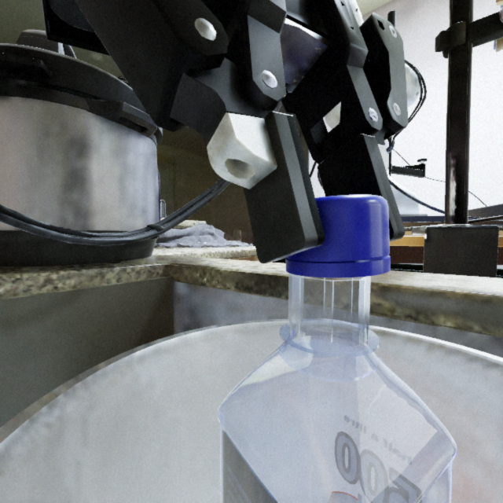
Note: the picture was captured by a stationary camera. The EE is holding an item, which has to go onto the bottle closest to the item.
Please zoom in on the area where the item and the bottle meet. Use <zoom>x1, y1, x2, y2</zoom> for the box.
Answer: <zoom>220, 160, 420, 360</zoom>
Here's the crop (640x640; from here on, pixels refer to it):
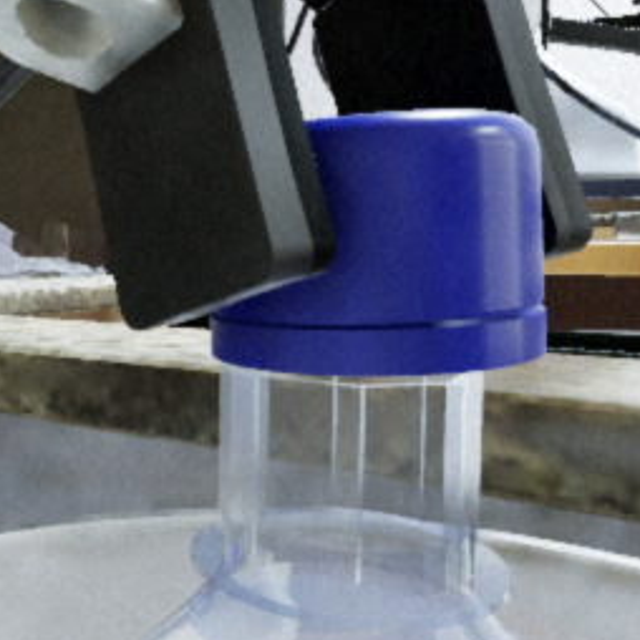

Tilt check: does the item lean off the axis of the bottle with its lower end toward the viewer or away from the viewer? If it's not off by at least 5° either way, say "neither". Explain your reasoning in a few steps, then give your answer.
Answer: Lower end at [369, 347]
20 mm back along its center line: [363, 147]
If it were straight, that would be at [372, 147]
The difference has a component of 0.9 px toward the viewer
At about 1.15 px/mm, that's 0.9 / 1.15 = 0.8 mm
Its tail end leans asin(0.8 / 20) = 2° that way, so its lower end points away from the viewer
=> neither

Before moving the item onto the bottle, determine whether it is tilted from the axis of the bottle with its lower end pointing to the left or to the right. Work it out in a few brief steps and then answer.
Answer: Lower end at [369, 347]
20 mm back along its center line: [363, 147]
If it were straight, that would be at [372, 147]
The difference has a component of 9.4 px to the left
At about 10.58 px/mm, that's 9.4 / 10.58 = 0.9 mm
Its tail end leans asin(0.9 / 20) = 3° that way, so its lower end points to the right
=> right

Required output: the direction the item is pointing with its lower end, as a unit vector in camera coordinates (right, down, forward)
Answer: [0.06, 1.00, 0.08]

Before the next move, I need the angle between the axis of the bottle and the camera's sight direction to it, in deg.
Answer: 82°

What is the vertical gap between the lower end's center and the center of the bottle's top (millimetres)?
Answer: 2.2 mm

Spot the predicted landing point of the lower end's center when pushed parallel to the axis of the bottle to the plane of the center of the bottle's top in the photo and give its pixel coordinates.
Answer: [368, 369]
